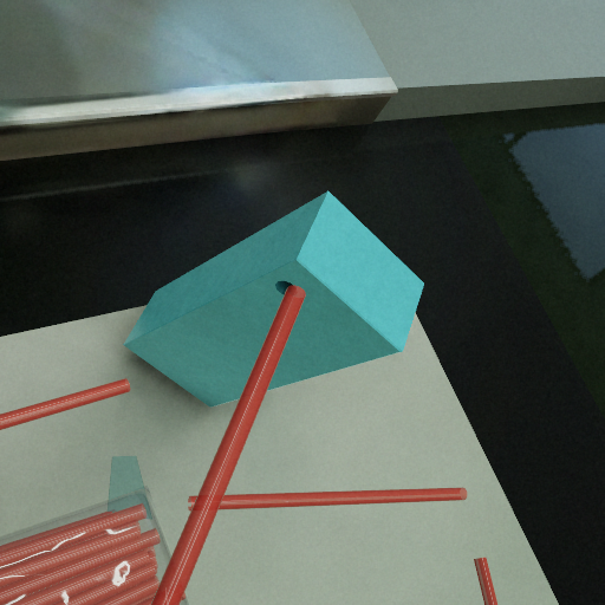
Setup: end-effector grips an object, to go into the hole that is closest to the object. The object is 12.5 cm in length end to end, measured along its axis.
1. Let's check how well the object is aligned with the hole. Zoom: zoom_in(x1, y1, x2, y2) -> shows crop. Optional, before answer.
zoom_in(240, 220, 410, 390)
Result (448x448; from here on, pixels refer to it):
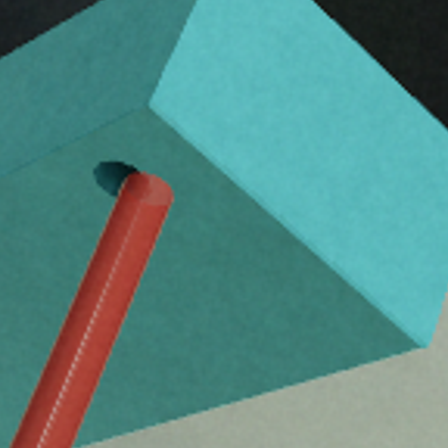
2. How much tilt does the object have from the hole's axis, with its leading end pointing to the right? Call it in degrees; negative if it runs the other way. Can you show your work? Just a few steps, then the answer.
Leading end at [149, 189]
30 mm back along its center line: [48, 429]
If it were straight, that would be at [42, 424]
The difference has a component of 6.9 px to the right
At about 10.48 px/mm, that's 6.9 / 10.48 = 0.7 mm
Its back end leans asin(0.7 / 30) = 1° that way, so its leading end points to the left
Final answer: -1
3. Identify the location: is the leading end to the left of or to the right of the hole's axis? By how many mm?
3.0 mm right
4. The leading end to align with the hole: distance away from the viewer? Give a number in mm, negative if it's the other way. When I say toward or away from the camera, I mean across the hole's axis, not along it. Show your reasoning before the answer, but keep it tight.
Leading end at [149, 189], hole at [122, 181]
Gap along the axis ≈ 6.0 mm
Pushed straight in, it lands at [168, 147]
Its miss has a component of 50.3 px toward the viewer
Scale that way ≈ 5.36 px/mm
Offset = 50.3 / 5.36 = 9.4 mm
Final answer: 9.4
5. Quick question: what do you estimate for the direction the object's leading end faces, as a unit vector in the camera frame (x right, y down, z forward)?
[0.32, -0.77, 0.55]
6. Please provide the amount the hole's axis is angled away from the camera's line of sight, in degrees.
55
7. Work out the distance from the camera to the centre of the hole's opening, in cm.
20.3 cm
